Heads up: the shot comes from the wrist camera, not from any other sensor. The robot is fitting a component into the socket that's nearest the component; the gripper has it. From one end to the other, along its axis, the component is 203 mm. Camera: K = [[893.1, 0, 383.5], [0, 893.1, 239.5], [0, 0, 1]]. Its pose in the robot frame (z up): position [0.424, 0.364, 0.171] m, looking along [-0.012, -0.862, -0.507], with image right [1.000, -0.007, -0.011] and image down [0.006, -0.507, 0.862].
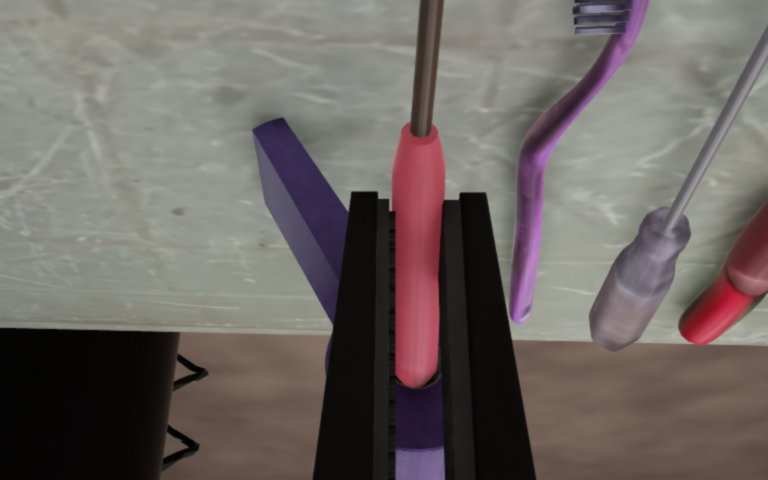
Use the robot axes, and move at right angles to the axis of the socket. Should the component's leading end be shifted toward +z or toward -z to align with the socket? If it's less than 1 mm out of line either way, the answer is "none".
-z
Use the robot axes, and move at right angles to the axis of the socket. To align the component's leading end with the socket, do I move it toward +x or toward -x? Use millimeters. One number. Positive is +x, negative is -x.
0.5
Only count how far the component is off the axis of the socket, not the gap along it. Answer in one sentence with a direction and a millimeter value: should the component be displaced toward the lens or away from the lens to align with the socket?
It should be displaced 3.8 mm away from the lens.
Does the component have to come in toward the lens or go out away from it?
out
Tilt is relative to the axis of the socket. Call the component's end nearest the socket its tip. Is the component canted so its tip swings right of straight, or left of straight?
Right
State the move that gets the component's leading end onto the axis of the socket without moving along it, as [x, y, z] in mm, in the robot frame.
[0.5, 0.0, -3.8]
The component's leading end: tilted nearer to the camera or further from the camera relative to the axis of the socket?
Nearer
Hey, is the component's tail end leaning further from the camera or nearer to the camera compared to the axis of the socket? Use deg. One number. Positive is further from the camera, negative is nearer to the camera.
10
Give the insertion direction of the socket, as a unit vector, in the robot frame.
[-0.03, -1.00, 0.00]
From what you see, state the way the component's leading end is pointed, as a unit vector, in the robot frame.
[-0.01, -0.98, 0.18]
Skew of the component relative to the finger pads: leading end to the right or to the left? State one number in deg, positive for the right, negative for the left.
-1
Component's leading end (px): (414, 374)
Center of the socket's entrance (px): (415, 362)
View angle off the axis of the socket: 23°
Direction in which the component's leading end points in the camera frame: [-0.01, 0.65, 0.76]
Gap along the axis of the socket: 2.0 mm
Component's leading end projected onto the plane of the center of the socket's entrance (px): (413, 377)
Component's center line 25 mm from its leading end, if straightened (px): (420, 326)
